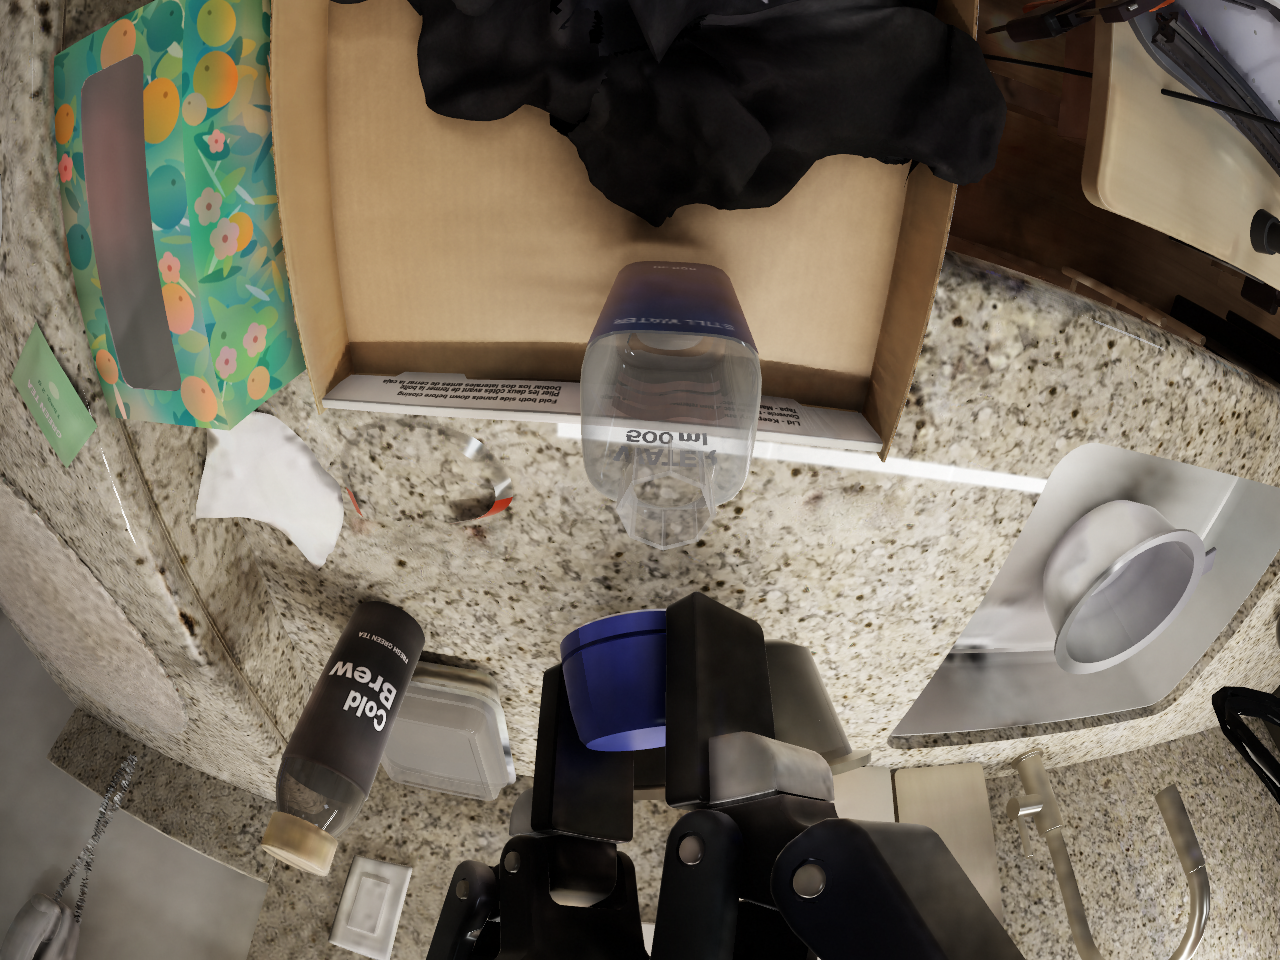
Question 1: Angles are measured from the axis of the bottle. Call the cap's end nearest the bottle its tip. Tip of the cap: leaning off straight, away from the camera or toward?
Toward
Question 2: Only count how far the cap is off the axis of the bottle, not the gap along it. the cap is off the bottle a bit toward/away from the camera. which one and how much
away, 0.8 mm
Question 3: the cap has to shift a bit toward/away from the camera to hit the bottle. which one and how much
toward, 0.8 mm
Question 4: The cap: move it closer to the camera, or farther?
Closer
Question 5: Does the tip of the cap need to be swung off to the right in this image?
Yes.
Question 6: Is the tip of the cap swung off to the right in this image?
No.
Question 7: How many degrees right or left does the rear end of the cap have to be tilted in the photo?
11° left.
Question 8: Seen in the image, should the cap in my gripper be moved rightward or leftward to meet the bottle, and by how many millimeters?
Rightward, 5.6 mm
